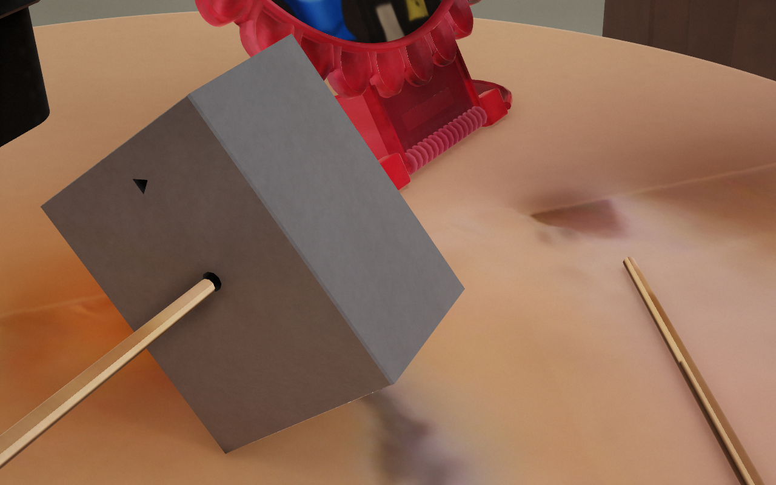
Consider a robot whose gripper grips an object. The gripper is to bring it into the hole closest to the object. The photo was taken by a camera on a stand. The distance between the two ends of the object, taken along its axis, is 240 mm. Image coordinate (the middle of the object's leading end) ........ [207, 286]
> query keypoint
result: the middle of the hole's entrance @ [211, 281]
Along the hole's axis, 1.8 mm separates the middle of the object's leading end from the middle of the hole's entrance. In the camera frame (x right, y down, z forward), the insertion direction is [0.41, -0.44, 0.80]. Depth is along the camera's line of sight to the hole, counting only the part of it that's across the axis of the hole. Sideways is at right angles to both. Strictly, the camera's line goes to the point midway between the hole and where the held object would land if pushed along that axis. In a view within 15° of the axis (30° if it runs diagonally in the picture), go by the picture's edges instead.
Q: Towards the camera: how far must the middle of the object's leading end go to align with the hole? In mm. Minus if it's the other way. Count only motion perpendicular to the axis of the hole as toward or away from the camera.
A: +0.3
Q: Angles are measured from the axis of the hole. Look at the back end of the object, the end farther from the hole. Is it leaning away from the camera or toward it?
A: Toward it
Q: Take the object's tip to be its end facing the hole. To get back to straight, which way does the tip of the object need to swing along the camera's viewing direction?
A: Toward the camera
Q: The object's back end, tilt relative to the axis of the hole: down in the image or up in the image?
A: up
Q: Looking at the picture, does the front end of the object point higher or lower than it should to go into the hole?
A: lower
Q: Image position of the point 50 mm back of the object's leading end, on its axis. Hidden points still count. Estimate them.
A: [67, 398]
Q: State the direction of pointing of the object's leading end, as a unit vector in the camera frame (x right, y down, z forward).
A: [0.40, -0.40, 0.83]
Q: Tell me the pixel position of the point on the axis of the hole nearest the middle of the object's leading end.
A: [207, 285]
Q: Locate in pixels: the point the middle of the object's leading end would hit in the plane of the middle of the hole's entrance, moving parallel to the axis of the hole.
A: [211, 282]
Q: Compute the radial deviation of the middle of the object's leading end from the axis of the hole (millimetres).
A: 0.4 mm
